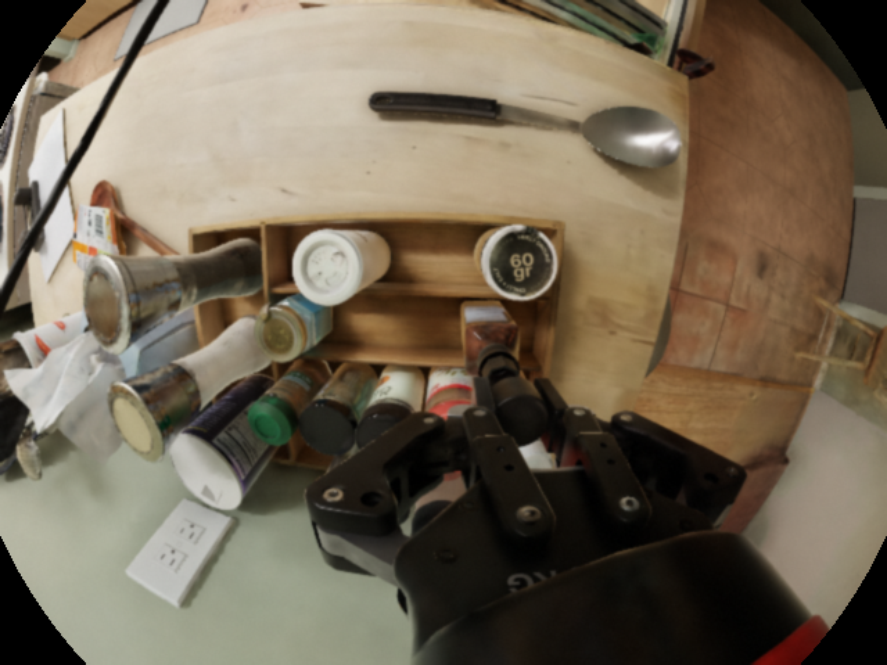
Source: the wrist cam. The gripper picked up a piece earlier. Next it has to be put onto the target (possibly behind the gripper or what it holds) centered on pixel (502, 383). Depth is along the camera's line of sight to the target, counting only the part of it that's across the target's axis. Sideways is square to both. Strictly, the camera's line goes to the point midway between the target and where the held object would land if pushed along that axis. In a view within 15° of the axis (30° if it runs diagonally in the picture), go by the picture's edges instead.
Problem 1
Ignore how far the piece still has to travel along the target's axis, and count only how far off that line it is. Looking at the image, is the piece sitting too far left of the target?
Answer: No
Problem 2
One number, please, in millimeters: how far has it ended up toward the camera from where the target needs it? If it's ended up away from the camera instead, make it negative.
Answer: +4 mm
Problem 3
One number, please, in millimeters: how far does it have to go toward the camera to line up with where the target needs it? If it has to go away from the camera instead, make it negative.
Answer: -4 mm
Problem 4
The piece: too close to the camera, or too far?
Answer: Too close
